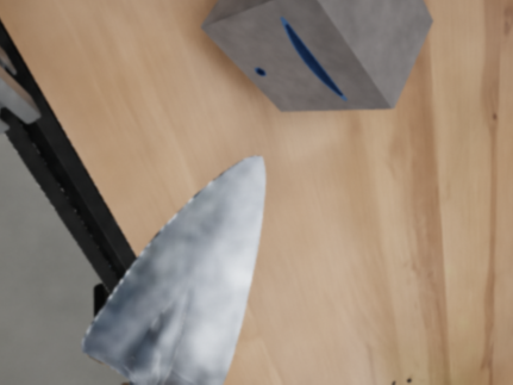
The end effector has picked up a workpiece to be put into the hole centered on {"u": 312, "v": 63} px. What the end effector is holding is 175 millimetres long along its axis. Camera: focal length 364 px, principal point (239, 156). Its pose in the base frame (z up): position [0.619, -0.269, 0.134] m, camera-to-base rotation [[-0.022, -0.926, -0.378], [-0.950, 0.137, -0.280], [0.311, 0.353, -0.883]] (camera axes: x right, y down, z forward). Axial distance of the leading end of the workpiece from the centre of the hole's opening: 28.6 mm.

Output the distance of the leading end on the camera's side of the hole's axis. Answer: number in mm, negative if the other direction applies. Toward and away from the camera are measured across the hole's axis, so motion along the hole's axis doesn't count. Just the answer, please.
-19.4
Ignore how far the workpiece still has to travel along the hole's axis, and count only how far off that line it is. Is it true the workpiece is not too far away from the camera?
No
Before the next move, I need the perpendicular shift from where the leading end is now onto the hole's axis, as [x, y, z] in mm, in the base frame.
[11.8, 2.9, 15.1]
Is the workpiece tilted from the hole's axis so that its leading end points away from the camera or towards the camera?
away
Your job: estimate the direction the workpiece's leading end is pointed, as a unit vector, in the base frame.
[0.64, -0.65, -0.42]
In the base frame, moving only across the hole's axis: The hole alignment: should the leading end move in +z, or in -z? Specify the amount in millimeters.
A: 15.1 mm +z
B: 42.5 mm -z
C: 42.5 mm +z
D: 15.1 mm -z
A
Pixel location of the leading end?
(261, 156)
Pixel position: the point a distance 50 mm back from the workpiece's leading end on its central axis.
(186, 294)
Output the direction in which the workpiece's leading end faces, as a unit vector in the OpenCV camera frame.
[0.47, -0.83, 0.31]
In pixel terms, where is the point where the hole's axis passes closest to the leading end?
(270, 138)
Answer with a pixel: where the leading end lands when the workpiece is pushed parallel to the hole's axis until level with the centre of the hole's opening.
(297, 90)
